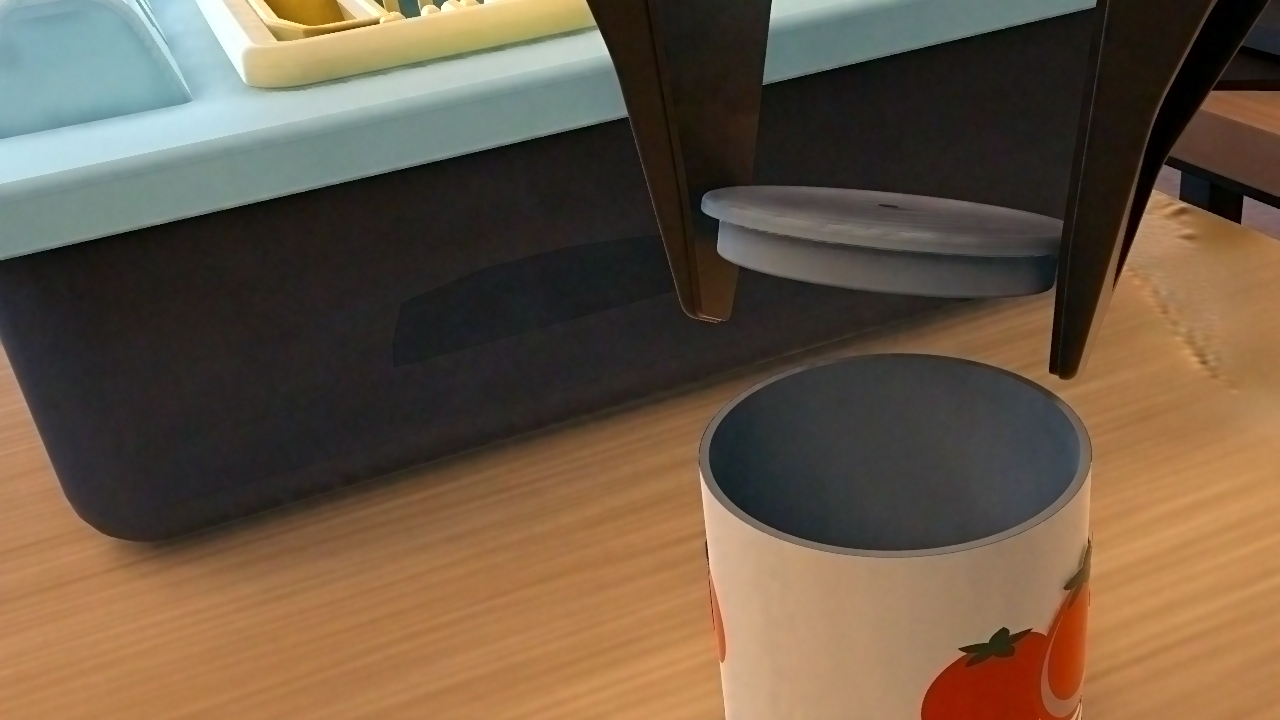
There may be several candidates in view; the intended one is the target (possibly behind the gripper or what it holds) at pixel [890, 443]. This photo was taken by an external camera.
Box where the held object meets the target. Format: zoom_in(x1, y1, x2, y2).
zoom_in(650, 20, 1280, 650)
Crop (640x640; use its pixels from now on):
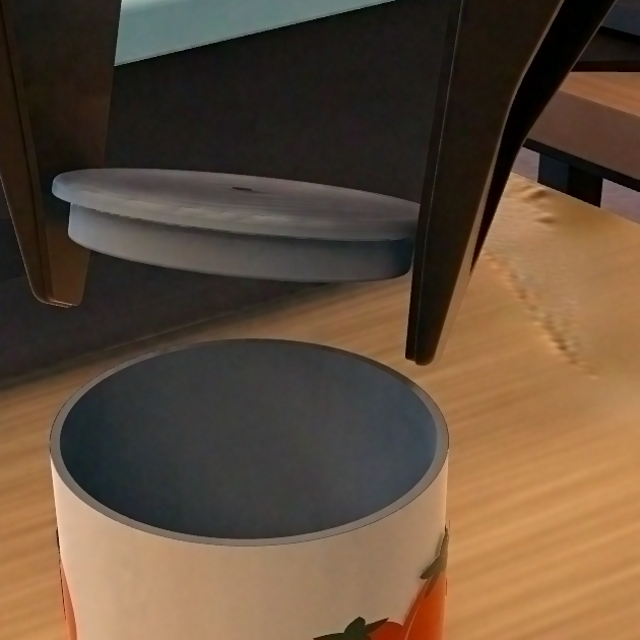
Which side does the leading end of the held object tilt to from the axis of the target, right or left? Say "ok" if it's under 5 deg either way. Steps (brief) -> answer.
Leading end at [235, 250]
10 mm back along its center line: [245, 168]
If it were straight, that would be at [233, 173]
The difference has a component of 12.3 px right
At about 8.47 px/mm, that's 12.3 / 8.47 = 1.5 mm
Its rear end leans asin(1.5 / 10) = 9° that way, so its leading end points left
=> Left
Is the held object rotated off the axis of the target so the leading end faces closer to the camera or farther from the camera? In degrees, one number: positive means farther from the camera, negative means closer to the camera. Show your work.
If it were straight, the held object would be seen about 66° from end-on
It's seen about 82° from end-on
Its rear end leans 82 - 66 = 16° farther from the camera, so its leading end points closer to the camera
=> -16
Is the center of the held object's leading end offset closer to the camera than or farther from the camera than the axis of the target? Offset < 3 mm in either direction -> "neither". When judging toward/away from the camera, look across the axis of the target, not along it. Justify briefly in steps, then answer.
Leading end at [235, 250], target at [243, 429]
Gap along the axis ≈ 12.7 mm
Pushed straight in, it lands at [238, 342]
Its miss has a component of 87.6 px farther from the camera
Scale that way ≈ 4.13 px/mm
Offset = 87.6 / 4.13 = 21.2 mm
=> Farther
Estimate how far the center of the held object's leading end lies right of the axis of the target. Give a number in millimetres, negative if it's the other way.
-0.3
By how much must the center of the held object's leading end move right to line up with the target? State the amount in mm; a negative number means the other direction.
+0.3
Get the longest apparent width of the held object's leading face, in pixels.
342 px
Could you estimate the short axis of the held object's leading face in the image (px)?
49 px
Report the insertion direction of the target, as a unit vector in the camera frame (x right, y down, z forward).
[0.11, 0.88, 0.46]
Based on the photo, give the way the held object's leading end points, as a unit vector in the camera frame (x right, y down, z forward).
[-0.08, 0.97, 0.23]
